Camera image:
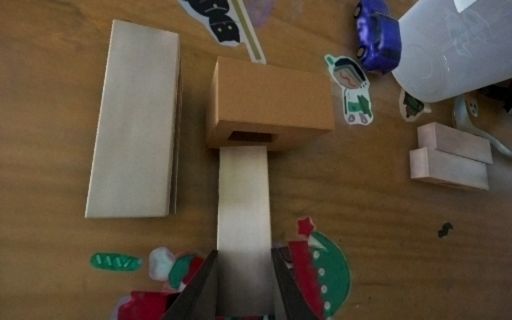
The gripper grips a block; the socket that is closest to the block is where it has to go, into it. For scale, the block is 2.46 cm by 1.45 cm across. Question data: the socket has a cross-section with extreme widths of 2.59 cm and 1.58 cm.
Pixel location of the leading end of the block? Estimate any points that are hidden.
(243, 150)

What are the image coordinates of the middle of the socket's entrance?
(254, 137)

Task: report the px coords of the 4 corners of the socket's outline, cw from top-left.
(233, 130), (283, 134), (271, 142), (226, 140)

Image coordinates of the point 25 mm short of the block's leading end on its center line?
(244, 195)

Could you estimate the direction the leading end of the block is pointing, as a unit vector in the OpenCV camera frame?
[-0.03, -0.94, 0.34]

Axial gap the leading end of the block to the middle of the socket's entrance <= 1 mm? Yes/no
No

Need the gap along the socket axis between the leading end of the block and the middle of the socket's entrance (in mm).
5.0

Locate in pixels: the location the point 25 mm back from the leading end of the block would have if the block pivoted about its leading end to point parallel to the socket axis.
(244, 196)

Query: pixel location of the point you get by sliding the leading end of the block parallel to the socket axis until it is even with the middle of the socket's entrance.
(243, 142)

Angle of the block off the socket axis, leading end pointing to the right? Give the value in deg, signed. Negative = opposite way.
0

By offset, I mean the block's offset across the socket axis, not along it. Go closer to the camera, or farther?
Closer.

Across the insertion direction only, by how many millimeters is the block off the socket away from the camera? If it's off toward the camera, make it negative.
+8.5 mm

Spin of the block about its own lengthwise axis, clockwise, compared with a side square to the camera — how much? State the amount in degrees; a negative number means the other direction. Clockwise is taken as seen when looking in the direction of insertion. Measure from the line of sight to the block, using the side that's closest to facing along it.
-1

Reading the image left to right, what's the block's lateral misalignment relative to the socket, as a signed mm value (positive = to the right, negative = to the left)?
-6.0 mm

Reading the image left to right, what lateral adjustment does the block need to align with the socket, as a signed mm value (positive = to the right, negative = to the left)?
+6.0 mm

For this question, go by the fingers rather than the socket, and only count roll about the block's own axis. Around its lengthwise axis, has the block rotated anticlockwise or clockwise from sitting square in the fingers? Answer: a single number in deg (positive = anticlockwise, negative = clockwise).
-1

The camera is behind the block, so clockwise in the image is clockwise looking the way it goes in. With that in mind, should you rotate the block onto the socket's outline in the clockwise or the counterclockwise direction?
Rotate it in the clockwise direction.

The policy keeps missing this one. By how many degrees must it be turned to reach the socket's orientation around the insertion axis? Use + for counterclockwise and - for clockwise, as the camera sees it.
-17°

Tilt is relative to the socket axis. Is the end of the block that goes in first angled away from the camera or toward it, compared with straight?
away

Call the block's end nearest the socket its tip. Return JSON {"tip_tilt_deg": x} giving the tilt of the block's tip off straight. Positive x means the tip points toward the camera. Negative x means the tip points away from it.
{"tip_tilt_deg": -9}
